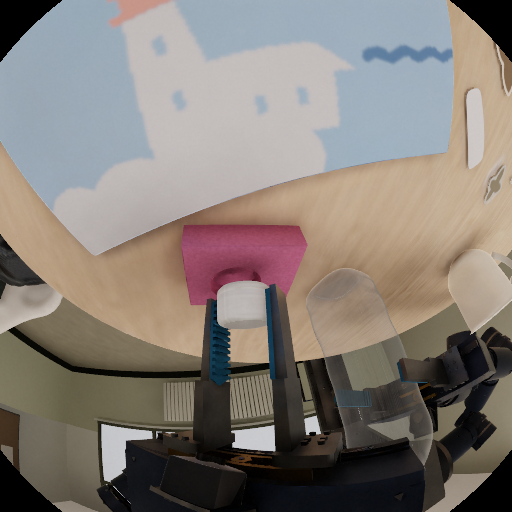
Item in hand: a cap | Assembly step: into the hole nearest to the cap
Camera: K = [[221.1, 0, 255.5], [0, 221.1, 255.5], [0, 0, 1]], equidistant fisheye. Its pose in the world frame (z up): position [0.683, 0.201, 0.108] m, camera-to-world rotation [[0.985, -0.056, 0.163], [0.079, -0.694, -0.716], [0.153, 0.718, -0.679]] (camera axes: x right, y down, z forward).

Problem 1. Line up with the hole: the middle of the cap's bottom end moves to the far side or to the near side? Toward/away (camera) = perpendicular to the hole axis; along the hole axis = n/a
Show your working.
Leading end at [244, 289], hole at [235, 284]
Gap along the axis ≈ 12.5 mm
Pushed straight in, it lands at [241, 273]
Its miss has a component of 9.5 px to the near side
Scale that way ≈ 0.93 px/mm
Offset = 9.5 / 0.93 = 10.2 mm
Answer: Far side
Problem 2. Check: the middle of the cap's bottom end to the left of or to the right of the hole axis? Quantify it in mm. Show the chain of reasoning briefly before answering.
Leading end at [244, 289], hole at [235, 284]
Gap along the axis ≈ 12.5 mm
Pushed straight in, it lands at [241, 273]
Its miss has a component of 7.4 px right
Scale that way ≈ 1.52 px/mm
Offset = 7.4 / 1.52 = 4.9 mm
Answer: 4.9 mm right
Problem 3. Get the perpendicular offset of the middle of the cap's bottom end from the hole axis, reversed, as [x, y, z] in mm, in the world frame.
[-3.8, -10.7, 0.0]
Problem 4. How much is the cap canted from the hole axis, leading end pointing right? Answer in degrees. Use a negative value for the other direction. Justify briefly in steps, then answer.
Leading end at [244, 289]
20 mm back along its center line: [246, 322]
If it were straight, that would be at [248, 318]
The difference has a component of 2.8 px left
At about 1.77 px/mm, that's 2.8 / 1.77 = 1.6 mm
Its rear end leans asin(1.6 / 20) = 5° that way, so its leading end points right
Answer: 5
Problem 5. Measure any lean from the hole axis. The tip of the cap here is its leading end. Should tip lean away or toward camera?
away
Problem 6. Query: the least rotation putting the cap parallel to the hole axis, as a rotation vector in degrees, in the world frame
[-15, 3, 0]
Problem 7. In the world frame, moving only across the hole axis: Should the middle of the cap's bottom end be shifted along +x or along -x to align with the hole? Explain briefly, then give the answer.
Move right ≈ -4.9 mm, along [1.00, 0.10, 0.00]
Move to the far side ≈ 10.3 mm, along [0.10, -1.00, 0.00]
x: -4.9 × 1.0 + 10.3 × 0.1 = -3.9 mm
Answer: -x
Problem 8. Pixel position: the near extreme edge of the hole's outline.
[233, 267]
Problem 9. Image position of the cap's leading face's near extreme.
[242, 279]
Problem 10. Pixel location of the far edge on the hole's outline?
[237, 298]
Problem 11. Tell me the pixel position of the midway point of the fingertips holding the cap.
[245, 298]
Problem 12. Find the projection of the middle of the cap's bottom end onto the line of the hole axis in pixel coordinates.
[237, 299]
